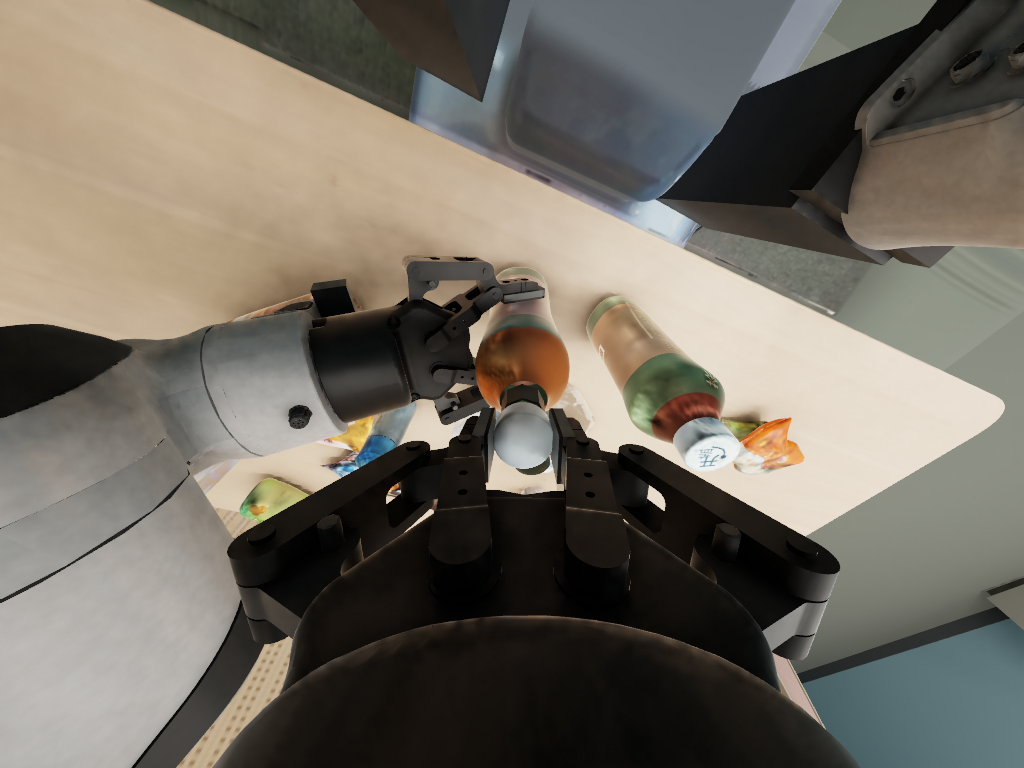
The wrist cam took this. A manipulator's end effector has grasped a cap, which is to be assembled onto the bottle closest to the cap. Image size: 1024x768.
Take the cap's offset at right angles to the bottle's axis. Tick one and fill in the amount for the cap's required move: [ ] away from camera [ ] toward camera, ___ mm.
Toward camera, 3.3 mm
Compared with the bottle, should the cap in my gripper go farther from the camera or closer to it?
It should go closer to the camera.
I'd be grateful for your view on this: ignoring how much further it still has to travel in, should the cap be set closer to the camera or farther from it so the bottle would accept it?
closer
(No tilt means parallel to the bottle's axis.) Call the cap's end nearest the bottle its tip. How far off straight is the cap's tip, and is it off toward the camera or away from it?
19°, away from the camera
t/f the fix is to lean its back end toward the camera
false
